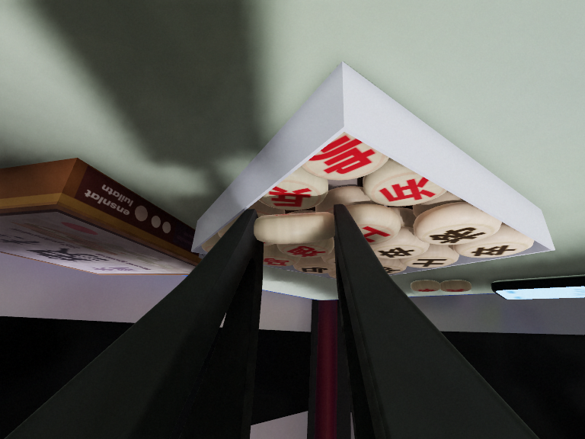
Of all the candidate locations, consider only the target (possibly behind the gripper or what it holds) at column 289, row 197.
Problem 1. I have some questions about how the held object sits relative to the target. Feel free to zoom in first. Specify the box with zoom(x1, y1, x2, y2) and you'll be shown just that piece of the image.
zoom(210, 140, 400, 330)
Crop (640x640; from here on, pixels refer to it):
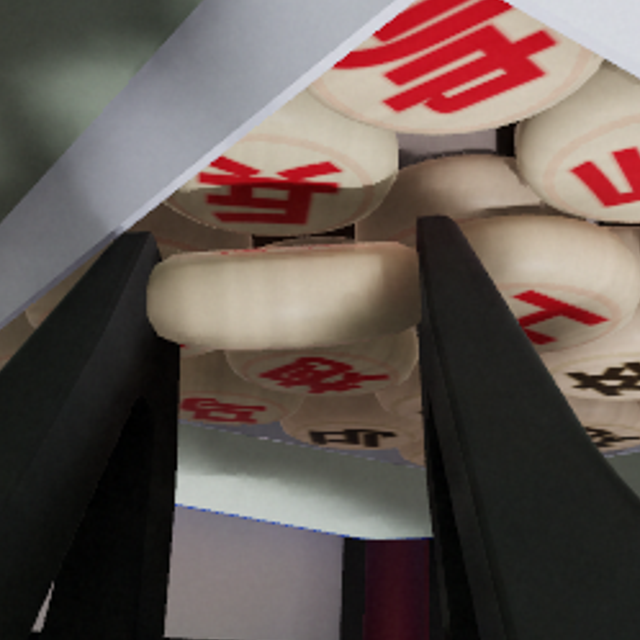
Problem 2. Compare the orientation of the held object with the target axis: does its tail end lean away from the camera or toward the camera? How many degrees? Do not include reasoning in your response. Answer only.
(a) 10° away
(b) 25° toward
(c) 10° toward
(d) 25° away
d
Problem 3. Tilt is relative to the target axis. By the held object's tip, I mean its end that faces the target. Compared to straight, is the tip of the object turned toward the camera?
Yes
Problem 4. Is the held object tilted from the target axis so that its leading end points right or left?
Left
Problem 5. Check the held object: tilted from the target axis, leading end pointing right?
No
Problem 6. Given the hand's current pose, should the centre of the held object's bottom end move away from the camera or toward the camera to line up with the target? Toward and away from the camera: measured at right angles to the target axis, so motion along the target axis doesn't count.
Away
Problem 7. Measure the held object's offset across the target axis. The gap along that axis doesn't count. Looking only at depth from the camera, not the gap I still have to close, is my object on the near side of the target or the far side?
It's on the near side.
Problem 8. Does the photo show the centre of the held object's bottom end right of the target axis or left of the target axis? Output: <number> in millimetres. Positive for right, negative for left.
2.2
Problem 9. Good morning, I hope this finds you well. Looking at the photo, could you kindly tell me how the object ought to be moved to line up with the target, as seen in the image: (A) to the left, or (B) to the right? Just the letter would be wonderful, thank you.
A
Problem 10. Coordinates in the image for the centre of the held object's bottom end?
[285, 248]
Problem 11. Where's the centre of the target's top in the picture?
[265, 193]
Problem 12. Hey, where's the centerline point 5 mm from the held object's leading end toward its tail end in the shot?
[288, 301]
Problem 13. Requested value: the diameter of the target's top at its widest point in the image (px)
245
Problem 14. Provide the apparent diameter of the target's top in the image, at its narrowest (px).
114
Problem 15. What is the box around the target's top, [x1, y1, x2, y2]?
[144, 127, 388, 243]
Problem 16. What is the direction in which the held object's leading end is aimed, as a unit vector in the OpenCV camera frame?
[-0.06, -1.00, -0.04]
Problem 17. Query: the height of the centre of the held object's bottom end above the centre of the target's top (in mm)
8.1
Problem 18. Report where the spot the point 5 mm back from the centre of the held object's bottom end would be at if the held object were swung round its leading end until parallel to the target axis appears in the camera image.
[282, 298]
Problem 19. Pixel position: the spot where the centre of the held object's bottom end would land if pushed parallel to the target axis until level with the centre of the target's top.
[289, 172]
